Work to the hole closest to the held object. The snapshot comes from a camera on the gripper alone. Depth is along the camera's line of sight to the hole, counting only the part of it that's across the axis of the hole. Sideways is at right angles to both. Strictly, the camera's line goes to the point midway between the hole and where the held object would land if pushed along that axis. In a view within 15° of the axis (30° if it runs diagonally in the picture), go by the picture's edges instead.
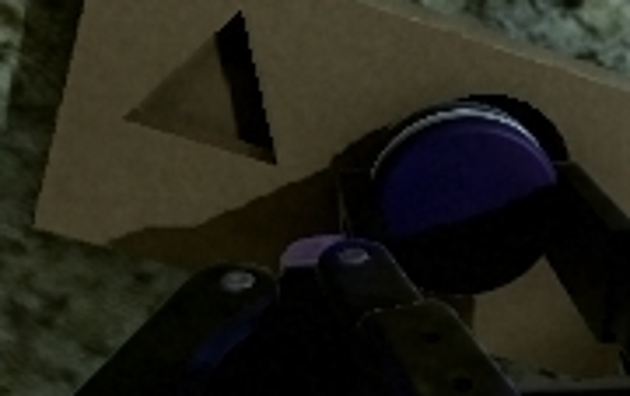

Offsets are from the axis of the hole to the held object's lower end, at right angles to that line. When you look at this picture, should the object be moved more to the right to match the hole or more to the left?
right
